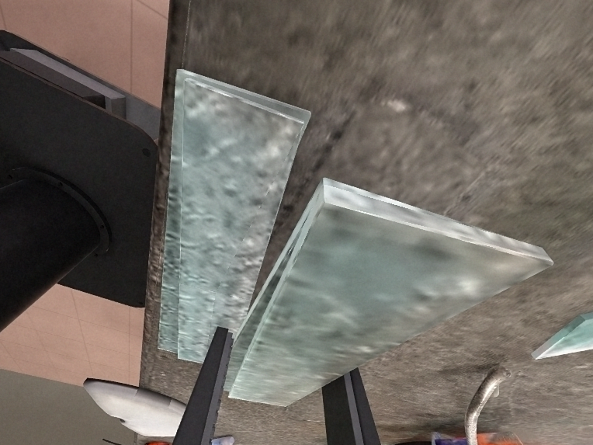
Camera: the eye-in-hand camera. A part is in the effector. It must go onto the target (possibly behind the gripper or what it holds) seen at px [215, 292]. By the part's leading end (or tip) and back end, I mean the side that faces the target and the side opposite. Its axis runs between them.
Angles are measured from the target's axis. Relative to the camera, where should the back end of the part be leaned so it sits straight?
Toward the camera
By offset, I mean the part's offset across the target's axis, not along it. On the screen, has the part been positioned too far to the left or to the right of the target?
It has been positioned too far to the right.
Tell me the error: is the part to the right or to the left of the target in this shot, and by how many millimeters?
To the right, 33.6 millimeters
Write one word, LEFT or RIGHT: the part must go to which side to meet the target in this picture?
LEFT
